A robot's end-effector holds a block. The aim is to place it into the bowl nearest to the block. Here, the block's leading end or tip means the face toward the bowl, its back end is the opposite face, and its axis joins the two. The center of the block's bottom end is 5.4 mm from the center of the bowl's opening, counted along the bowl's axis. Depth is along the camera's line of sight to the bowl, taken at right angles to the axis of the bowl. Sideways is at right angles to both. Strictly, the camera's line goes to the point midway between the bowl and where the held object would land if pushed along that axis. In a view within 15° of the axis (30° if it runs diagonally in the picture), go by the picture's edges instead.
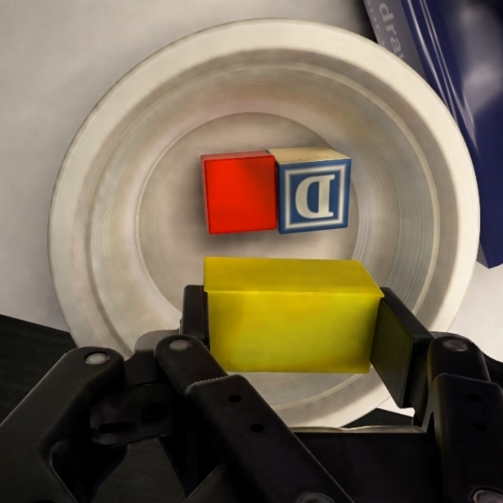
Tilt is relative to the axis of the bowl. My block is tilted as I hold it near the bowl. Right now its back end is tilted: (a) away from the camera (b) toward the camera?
a

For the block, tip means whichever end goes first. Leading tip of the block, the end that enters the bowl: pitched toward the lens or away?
Toward the lens

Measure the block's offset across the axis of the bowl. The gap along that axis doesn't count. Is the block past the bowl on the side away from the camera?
Yes

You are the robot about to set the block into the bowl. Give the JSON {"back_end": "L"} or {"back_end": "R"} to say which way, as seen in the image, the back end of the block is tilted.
{"back_end": "L"}

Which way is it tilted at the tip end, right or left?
right
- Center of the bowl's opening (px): [270, 263]
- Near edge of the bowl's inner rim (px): [160, 82]
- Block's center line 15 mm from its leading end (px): [284, 314]
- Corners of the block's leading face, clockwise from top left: [203, 255], [360, 259], [348, 331], [202, 328]
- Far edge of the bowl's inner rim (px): [354, 400]
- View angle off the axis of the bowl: 19°
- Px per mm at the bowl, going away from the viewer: 2.6
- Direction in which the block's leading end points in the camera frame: [-0.03, -0.46, 0.89]
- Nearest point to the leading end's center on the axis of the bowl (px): [273, 267]
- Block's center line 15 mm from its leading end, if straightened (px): [287, 309]
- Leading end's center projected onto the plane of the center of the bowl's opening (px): [276, 290]
